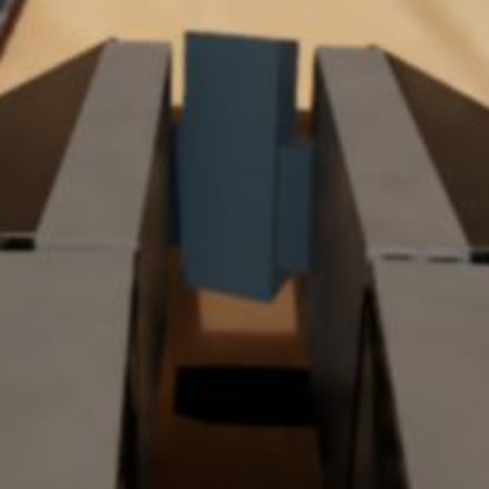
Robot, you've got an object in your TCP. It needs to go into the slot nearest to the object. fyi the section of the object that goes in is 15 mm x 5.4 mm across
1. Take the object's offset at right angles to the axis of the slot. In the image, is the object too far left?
Yes

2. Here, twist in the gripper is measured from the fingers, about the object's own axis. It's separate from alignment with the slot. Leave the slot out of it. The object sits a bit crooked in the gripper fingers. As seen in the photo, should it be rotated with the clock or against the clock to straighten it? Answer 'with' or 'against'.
against

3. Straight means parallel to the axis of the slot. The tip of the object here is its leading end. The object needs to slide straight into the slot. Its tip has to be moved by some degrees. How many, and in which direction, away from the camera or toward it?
7 degrees, away from the camera.

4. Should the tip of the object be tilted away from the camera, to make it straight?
Yes

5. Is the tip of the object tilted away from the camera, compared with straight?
No

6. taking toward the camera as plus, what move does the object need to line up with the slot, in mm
-1.9 mm

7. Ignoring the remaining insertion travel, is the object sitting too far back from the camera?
No.

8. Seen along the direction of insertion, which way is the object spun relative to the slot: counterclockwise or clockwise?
It's spun clockwise.

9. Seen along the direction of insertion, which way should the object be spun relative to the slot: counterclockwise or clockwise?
It should be spun counterclockwise.

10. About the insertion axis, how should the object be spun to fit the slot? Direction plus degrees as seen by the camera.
CCW 24°
